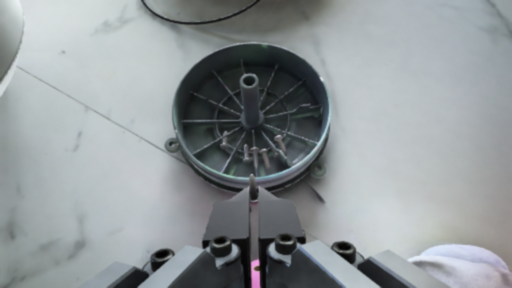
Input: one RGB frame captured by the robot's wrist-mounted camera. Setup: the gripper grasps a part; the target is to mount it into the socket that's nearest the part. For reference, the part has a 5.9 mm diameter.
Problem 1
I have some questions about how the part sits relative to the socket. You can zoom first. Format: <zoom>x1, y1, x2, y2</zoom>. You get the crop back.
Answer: <zoom>180, 118, 350, 288</zoom>
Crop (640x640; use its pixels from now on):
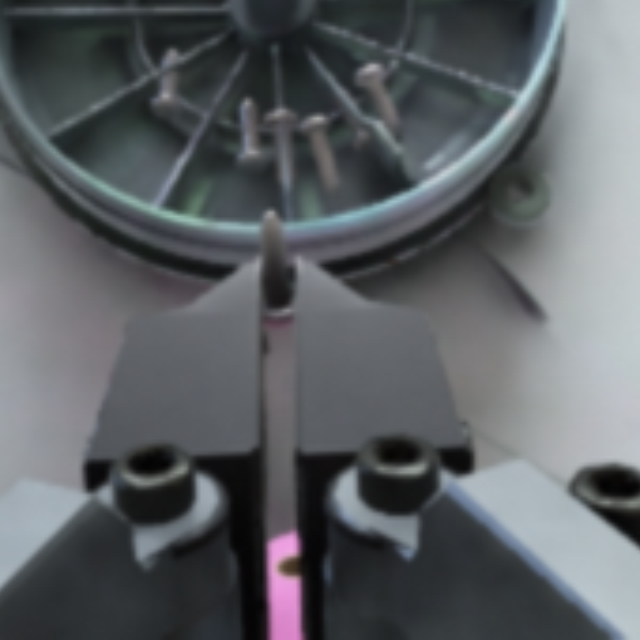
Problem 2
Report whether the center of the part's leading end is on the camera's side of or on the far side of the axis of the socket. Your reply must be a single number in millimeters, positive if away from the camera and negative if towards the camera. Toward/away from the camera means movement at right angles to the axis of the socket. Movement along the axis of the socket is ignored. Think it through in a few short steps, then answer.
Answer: Leading end at [280, 322], socket at [302, 565]
Gap along the axis ≈ 34.5 mm
Pushed straight in, it lands at [302, 587]
Its miss has a component of 21.3 px towards the camera
Scale that way ≈ 3.44 px/mm
Offset = 21.3 / 3.44 = 6.2 mm
Answer: -6.2
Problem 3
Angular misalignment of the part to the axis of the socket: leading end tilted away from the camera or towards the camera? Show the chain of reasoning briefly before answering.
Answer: If it were straight, the part would be seen about 78° from end-on
It's seen about 65° from end-on
Its tail end leans 78 - 65 = 13° towards the camera, so its leading end points away from the camera
Answer: away
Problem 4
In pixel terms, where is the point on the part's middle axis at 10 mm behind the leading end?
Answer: [273, 250]
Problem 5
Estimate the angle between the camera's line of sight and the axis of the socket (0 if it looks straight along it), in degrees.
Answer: 66
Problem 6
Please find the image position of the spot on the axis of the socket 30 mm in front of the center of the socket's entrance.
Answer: [284, 345]
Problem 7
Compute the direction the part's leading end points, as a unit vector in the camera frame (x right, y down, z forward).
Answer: [0.08, 0.97, 0.22]
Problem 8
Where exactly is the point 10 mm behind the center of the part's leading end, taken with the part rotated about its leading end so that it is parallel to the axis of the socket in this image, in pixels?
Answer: [273, 246]
